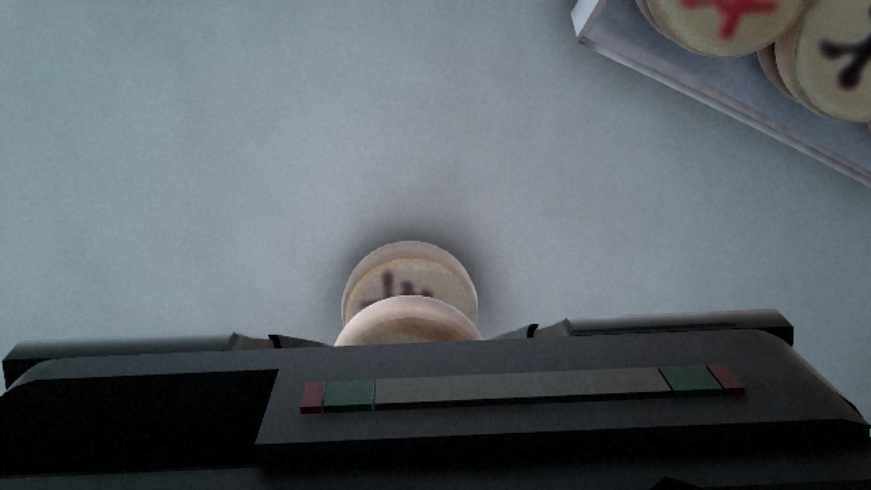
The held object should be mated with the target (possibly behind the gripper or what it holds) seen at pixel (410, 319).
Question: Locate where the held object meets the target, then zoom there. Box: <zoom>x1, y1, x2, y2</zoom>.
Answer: <zoom>240, 110, 620, 490</zoom>
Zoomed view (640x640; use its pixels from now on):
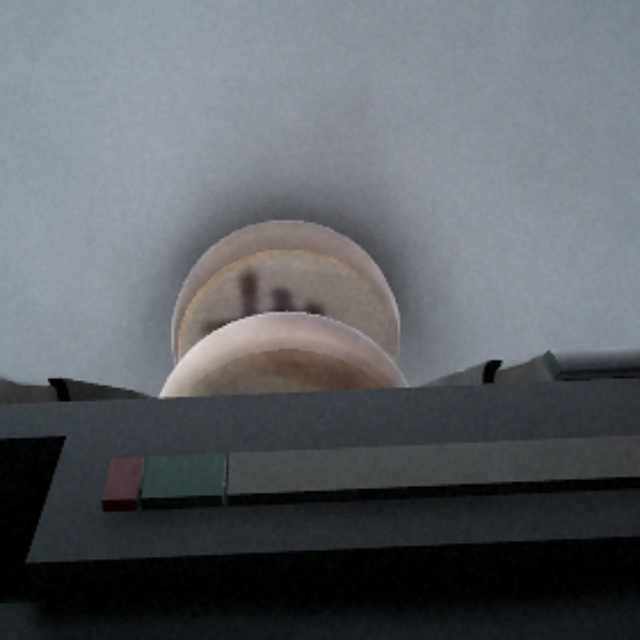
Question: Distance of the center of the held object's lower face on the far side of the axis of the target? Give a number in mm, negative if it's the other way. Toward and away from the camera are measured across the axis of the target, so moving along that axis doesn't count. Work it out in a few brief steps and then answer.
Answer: Leading end at [286, 428], target at [286, 353]
Gap along the axis ≈ 26.4 mm
Pushed straight on, it lands at [282, 322]
Its miss has a component of 31.3 px nearer to the camera
Scale that way ≈ 8.04 px/mm
Offset = 31.3 / 8.04 = 3.9 mm
Answer: -3.9
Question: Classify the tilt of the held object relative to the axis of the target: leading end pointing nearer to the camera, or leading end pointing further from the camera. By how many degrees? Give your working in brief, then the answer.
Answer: If it were straight, the held object would be seen about 27° from end-on
It's seen about 26° from end-on
Its back end leans 27 - 26 = 1° nearer to the camera, so its leading end points further from the camera
Answer: 1 degree further
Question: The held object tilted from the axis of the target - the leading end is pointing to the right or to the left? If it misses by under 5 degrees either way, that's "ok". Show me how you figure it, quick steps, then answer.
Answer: Leading end at [286, 428]
10 mm back along its center line: [287, 474]
If it were straight, that would be at [287, 477]
The difference has a component of 0.5 px to the left
At about 10.63 px/mm, that's 0.5 / 10.63 = 0.0 mm
Its back end leans asin(0.0 / 10) = 0° that way
Answer: ok
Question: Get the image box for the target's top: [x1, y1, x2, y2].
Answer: [174, 249, 398, 452]
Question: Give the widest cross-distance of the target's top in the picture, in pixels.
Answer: 224
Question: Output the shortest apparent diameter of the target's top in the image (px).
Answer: 203
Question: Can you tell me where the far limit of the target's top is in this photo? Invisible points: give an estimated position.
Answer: [290, 453]
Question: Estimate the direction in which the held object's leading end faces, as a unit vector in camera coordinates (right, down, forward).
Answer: [-0.03, -0.33, 0.94]
